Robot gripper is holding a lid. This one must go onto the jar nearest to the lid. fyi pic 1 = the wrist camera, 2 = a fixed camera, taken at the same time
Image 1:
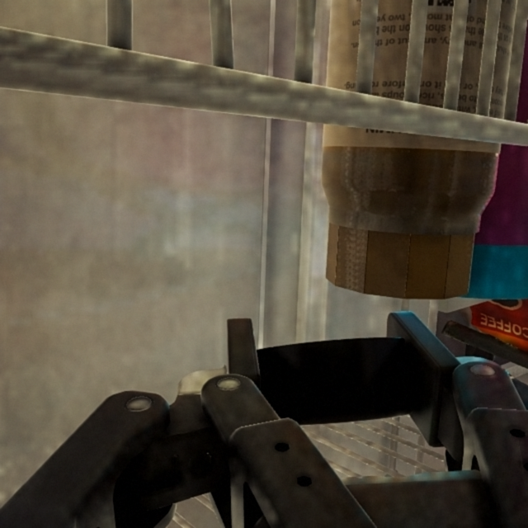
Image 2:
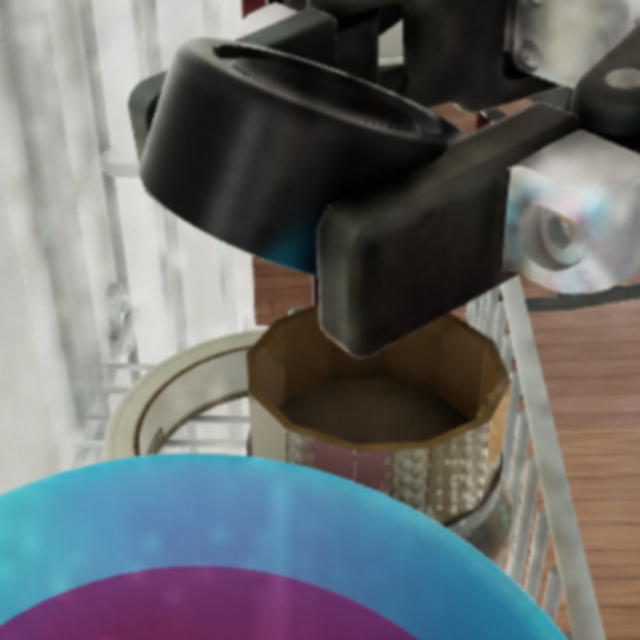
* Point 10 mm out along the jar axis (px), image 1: [393, 318]
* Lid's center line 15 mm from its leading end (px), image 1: [331, 401]
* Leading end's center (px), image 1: [325, 346]
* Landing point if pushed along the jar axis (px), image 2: [282, 322]
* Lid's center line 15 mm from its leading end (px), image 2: [315, 118]
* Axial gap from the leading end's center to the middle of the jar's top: 20 mm
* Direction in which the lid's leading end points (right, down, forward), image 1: [-0.08, -0.97, 0.22]
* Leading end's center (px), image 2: [277, 214]
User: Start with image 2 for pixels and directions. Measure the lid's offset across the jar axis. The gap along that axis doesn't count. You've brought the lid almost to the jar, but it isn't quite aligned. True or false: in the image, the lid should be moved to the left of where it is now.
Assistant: False
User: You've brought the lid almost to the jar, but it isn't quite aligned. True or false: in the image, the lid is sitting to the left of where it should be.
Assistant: True
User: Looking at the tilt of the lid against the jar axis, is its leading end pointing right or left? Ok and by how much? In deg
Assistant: Left, 22°
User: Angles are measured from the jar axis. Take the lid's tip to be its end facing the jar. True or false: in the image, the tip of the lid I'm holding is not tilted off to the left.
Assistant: False
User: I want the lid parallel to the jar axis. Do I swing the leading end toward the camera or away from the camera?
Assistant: Away
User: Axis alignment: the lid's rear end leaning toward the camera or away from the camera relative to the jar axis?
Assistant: Away
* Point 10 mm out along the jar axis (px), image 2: [375, 309]
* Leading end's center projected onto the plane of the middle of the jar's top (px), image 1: [330, 278]
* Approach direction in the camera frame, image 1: [0.05, -0.98, -0.19]
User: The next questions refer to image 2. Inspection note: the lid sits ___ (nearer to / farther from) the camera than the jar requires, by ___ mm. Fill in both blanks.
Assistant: Farther from, 12 mm
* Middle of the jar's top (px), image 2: [373, 365]
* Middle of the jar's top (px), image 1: [396, 283]
